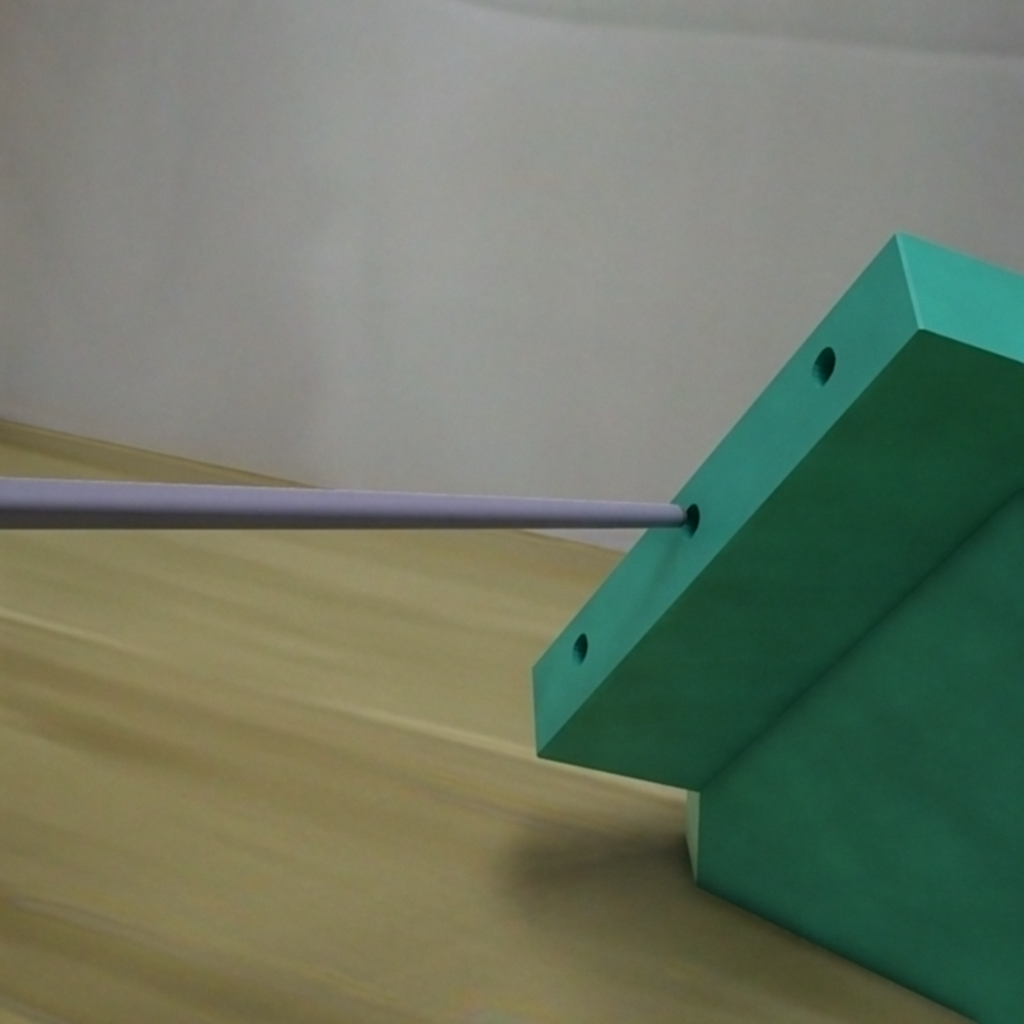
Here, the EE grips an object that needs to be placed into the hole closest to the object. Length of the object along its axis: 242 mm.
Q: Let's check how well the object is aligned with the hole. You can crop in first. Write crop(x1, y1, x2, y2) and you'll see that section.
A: crop(500, 410, 710, 620)
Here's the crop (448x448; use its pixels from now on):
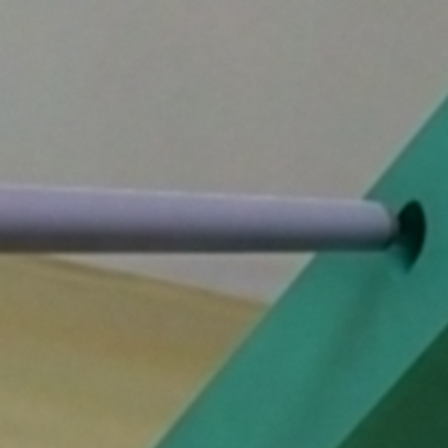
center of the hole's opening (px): (405, 240)
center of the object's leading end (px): (383, 227)
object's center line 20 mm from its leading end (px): (198, 223)
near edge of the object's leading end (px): (400, 230)
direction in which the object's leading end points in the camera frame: [0.78, 0.01, 0.63]
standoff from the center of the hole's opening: 2 mm
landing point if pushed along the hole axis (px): (405, 233)
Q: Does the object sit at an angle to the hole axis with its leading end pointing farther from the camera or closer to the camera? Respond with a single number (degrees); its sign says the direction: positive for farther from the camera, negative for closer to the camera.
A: +19
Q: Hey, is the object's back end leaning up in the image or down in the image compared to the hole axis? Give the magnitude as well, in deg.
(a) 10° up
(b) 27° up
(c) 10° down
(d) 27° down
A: c
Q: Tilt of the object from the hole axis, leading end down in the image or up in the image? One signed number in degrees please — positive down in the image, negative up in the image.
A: -10
